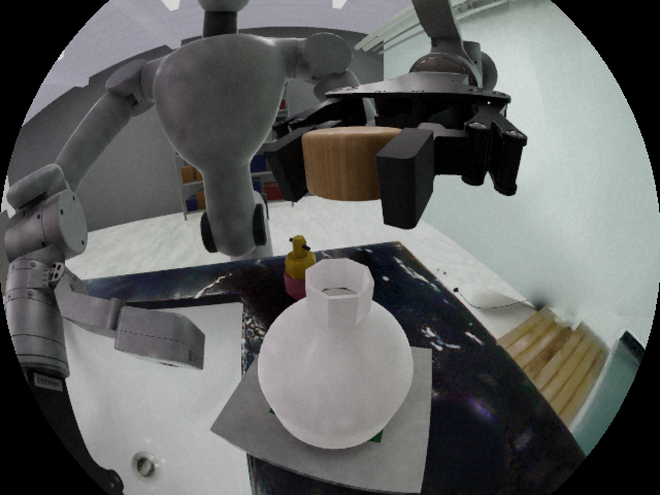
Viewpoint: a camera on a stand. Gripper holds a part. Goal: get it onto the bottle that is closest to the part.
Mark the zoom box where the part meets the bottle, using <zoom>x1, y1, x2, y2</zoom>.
<zoom>220, 130, 490, 400</zoom>
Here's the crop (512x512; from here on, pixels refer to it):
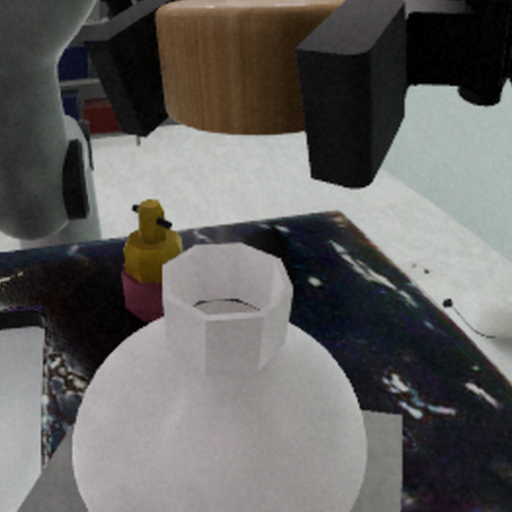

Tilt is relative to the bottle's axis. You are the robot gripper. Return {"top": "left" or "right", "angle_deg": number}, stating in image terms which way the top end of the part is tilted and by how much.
{"top": "left", "angle_deg": 4}

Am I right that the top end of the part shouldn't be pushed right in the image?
No

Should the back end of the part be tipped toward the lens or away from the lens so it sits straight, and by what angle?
Away from the lens, 5°

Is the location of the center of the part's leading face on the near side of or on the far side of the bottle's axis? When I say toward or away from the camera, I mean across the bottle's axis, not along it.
far side
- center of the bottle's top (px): x=225, y=277
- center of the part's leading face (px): x=259, y=102
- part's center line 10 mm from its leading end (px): x=257, y=40
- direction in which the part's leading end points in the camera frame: [0.07, 0.83, 0.55]
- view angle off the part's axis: 72°
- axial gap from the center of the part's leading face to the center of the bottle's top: 30.5 mm
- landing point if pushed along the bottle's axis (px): x=250, y=261
